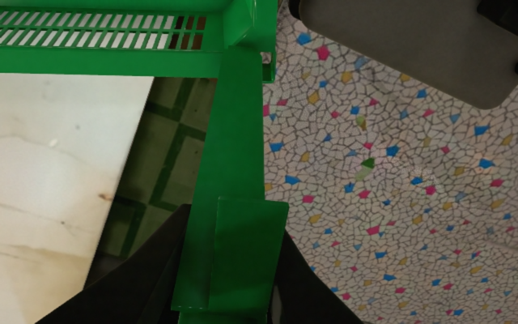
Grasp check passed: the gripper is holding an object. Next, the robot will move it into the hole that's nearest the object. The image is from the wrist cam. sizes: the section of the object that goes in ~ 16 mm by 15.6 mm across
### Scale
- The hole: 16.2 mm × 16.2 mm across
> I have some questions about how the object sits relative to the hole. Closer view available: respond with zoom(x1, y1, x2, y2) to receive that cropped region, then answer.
zoom(210, 0, 330, 120)
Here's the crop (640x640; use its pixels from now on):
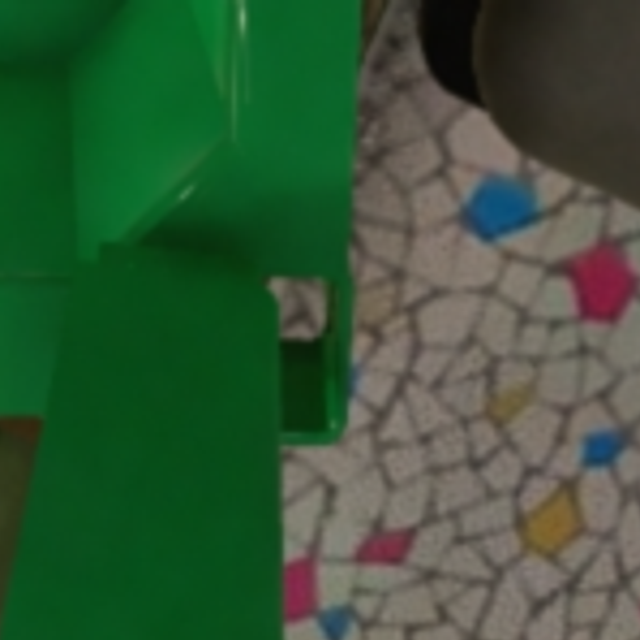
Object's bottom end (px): [173, 327]
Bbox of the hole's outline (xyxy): [174, 274, 340, 434]
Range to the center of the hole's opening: 23.2 cm

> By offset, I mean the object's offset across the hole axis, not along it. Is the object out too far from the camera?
No
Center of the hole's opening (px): [256, 356]
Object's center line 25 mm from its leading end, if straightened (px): [167, 431]
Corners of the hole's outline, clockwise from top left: [175, 274], [340, 279], [333, 434], [174, 430]

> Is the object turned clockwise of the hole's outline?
Yes.
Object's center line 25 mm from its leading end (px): [164, 428]
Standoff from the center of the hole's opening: 2 mm
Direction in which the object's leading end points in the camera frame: [0.00, -0.55, 0.83]

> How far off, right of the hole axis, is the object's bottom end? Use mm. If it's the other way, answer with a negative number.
-8
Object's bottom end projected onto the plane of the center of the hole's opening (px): [173, 318]
